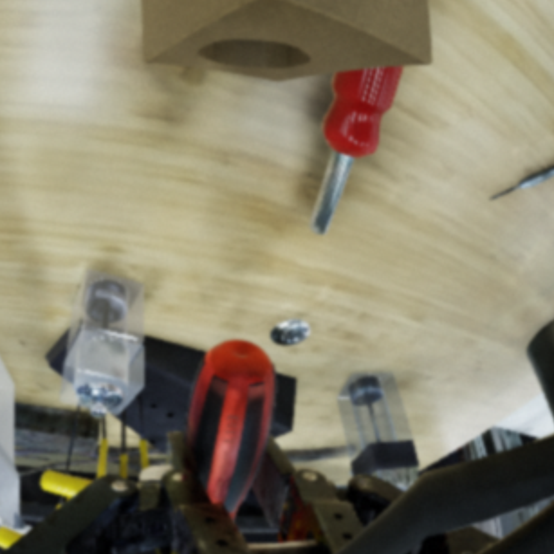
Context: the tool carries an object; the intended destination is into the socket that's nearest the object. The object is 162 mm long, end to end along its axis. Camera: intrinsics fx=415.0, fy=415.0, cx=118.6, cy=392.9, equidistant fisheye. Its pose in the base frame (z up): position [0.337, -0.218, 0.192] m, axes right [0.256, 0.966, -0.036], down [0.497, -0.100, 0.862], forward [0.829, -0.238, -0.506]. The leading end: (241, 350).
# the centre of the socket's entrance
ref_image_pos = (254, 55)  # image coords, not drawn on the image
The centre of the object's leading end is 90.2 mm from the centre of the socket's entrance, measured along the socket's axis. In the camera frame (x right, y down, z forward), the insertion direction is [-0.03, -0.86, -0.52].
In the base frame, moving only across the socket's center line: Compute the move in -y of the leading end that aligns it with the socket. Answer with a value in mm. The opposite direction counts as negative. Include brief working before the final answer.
Move right ≈ -0.1 mm, along [0.08, 0.97, 0.22]
Move away from the camera ≈ 5.0 mm, along [0.50, 0.15, -0.85]
y: -0.1 × 0.97 + 5.0 × 0.15 = 0.7 mm
So: -0.7

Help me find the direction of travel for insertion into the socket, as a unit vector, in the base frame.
[-0.86, 0.18, -0.47]

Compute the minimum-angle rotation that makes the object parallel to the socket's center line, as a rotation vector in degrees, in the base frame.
[-2, -8, 0]

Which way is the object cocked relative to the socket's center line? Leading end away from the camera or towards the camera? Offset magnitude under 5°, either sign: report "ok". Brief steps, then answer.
Leading end at (241, 350)
50 mm back along its center line: (221, 457)
If it were straight, that would be at (224, 470)
The difference has a component of 11.3 px away from the camera
At about 1.67 px/mm, that's 11.3 / 1.67 = 6.8 mm
Its rear end leans asin(6.8 / 50) = 8° that way, so its leading end points towards the camera
So: Towards

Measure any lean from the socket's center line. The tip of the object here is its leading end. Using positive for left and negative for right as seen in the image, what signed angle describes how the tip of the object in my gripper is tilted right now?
-2°

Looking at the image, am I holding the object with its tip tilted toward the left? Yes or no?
No

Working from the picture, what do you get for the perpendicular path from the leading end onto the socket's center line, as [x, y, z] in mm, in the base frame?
[2.5, 0.7, -4.3]

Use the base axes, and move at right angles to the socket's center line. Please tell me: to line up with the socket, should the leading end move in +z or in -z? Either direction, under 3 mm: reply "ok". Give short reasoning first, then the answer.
Move right ≈ -0.1 mm, along [0.08, 0.97, 0.22]
Move away from the camera ≈ 5.0 mm, along [0.50, 0.15, -0.85]
z: -0.1 × 0.22 + 5.0 × -0.85 = -4.3 mm
So: -z
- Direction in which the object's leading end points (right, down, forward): [-0.04, -0.77, -0.63]
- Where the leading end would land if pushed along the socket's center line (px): (254, 50)
